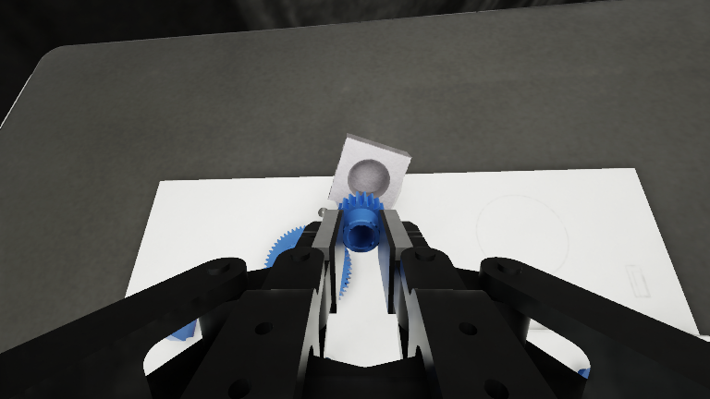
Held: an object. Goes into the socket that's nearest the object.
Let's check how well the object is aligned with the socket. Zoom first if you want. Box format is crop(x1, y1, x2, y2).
crop(280, 110, 410, 240)
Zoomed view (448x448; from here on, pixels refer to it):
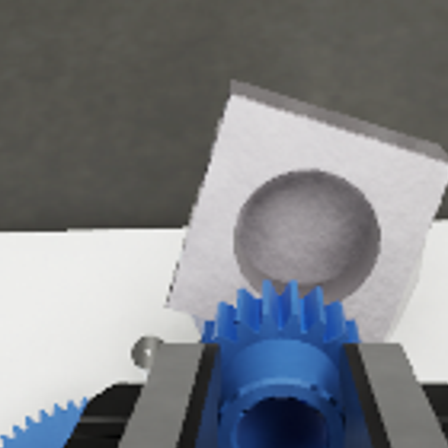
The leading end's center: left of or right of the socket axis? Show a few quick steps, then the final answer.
Leading end at [279, 355], socket at [306, 241]
Gap along the axis ≈ 28.1 mm
Pushed straight in, it lands at [276, 285]
Its miss has a component of 33.9 px left
Scale that way ≈ 6.25 px/mm
Offset = 33.9 / 6.25 = 5.4 mm
Answer: left
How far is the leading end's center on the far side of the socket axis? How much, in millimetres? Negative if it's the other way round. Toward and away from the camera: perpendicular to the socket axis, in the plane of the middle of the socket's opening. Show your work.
Leading end at [279, 355], socket at [306, 241]
Gap along the axis ≈ 28.1 mm
Pushed straight in, it lands at [276, 285]
Its miss has a component of 41.5 px away from the camera
Scale that way ≈ 5.9 px/mm
Offset = 41.5 / 5.9 = 7.0 mm
Answer: 7.0
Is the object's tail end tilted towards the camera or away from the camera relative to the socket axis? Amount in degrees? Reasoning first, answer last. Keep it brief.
Leading end at [279, 355]
20 mm back along its center line: [281, 436]
If it were straight, that would be at [282, 425]
The difference has a component of 11.0 px away from the camera
At about 7.73 px/mm, that's 11.0 / 7.73 = 1.4 mm
Its tail end leans asin(1.4 / 20) = 4° that way, so its leading end points towards the camera
Answer: 4 degrees away
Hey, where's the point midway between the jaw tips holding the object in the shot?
[280, 443]
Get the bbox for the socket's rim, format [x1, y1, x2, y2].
[233, 169, 380, 309]
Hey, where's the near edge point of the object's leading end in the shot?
[271, 279]
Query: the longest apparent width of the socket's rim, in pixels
148
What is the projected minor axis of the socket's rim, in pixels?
139
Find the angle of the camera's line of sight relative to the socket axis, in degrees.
17
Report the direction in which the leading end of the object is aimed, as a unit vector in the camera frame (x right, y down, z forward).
[0.01, -0.42, 0.91]
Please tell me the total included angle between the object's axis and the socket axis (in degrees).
4
